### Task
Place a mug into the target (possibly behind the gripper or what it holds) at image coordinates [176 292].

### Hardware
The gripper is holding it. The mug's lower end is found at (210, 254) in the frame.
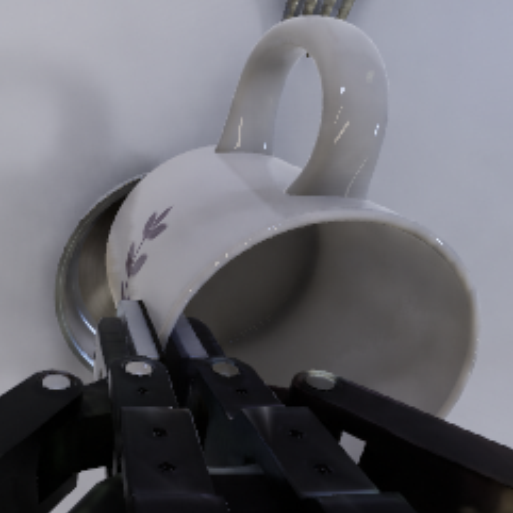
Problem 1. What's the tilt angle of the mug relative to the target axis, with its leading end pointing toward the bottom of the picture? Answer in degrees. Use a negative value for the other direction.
1
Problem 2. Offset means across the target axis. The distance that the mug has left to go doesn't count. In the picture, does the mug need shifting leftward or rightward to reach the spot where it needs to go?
It needs shifting leftward.
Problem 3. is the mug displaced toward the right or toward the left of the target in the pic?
toward the right
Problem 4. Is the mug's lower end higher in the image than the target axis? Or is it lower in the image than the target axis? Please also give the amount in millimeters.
16.3 mm higher
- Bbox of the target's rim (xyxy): [61, 175, 292, 391]
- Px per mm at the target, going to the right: 2.5
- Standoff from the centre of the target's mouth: 0.5 mm
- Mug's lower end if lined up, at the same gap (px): (176, 293)
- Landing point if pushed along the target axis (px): (209, 253)
